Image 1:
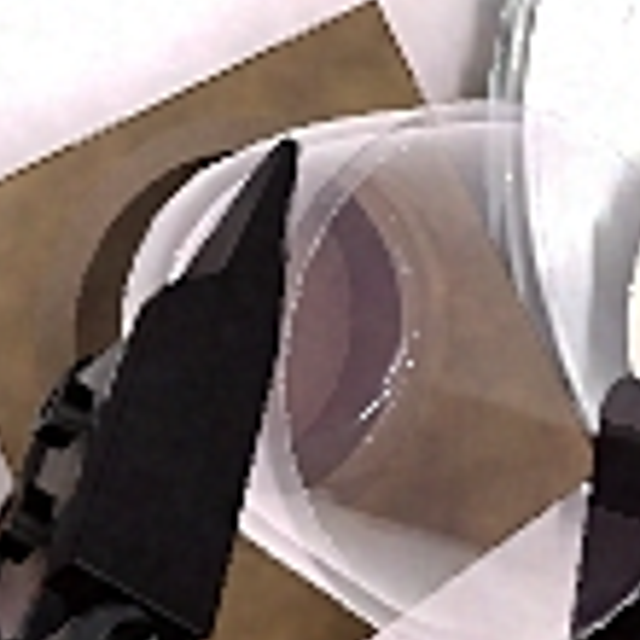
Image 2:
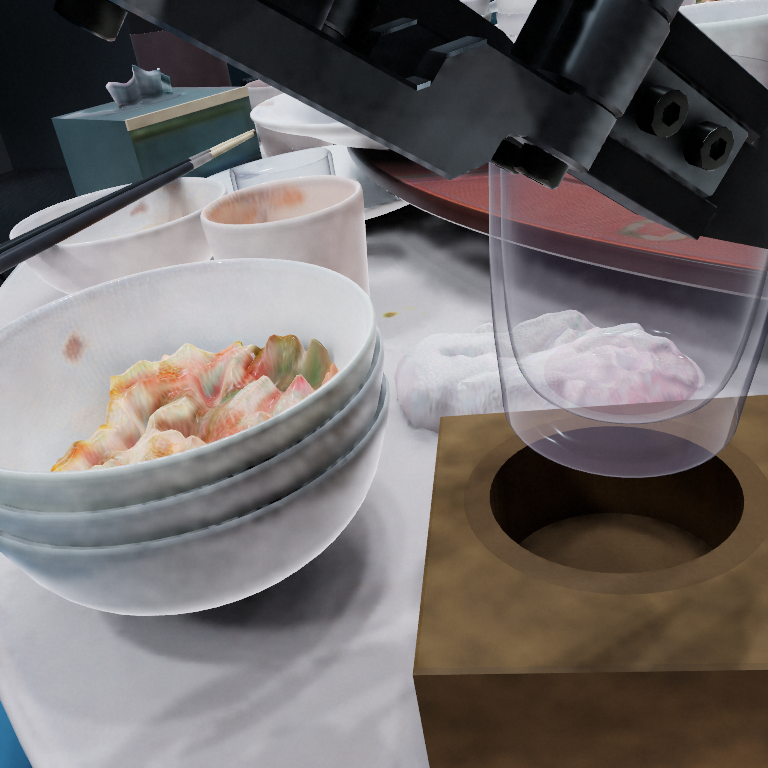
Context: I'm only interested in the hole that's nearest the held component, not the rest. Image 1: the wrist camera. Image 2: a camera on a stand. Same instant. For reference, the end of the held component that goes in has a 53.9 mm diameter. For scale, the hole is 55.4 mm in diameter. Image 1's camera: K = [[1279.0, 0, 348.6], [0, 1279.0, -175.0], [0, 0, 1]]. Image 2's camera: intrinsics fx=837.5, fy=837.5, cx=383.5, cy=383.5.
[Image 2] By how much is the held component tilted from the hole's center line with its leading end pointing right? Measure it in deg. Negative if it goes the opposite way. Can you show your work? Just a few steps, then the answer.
Leading end at (616, 409)
30 mm back along its center line: (627, 285)
If it were straight, that would be at (613, 282)
The difference has a component of 13.4 px right
At about 5.18 px/mm, that's 13.4 / 5.18 = 2.6 mm
Its rear end leans asin(2.6 / 30) = 5° that way, so its leading end points left
Answer: -5

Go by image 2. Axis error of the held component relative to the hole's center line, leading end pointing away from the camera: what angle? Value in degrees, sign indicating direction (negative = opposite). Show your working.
Leading end at (616, 409)
30 mm back along its center line: (627, 285)
If it were straight, that would be at (613, 282)
The difference has a component of 3.4 px closer to the camera
At about 1.93 px/mm, that's 3.4 / 1.93 = 1.8 mm
Its rear end leans asin(1.8 / 30) = 3° that way, so its leading end points farther from the camera
Answer: 3

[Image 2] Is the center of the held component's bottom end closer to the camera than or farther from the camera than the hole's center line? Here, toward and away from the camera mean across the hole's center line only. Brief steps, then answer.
Image 2: leading end at (616, 409), hole at (611, 490)
Image 1: leading end at (278, 313), hole at (244, 323)
Let g be the gap along the axis, d the offset away from image 2's camera, and s the offset to the right in image 2
s ≈ 1.4 mm
In image 2 it looks 17.5 mm out along the axis: 0.81 g + 0.59 d = 17.5
In image 1 it looks -2.7 mm across the axis (down is positive): -0.81 d - 0.59 s = -2.7
Solving: g = 19.9 mm, d = 2.3 mm
Answer: Farther

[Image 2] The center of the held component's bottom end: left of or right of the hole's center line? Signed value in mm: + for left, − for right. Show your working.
Leading end at (616, 409), hole at (611, 490)
Gap along the axis ≈ 20.0 mm
Pushed straight in, it lands at (617, 484)
Its miss has a component of 6.3 px right
Scale that way ≈ 4.53 px/mm
Offset = 6.3 / 4.53 = 1.4 mm
Answer: -1.4
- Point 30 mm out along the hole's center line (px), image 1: (293, 336)
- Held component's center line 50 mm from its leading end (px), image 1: (429, 347)
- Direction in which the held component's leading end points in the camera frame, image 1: [-0.40, 0.25, 0.88]
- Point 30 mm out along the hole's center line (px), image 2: (608, 375)
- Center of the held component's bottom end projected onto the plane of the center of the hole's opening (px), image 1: (247, 306)

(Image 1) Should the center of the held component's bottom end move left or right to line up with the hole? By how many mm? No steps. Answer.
Left, 0.5 mm

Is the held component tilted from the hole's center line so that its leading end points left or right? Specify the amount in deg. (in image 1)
Left, 6 degrees
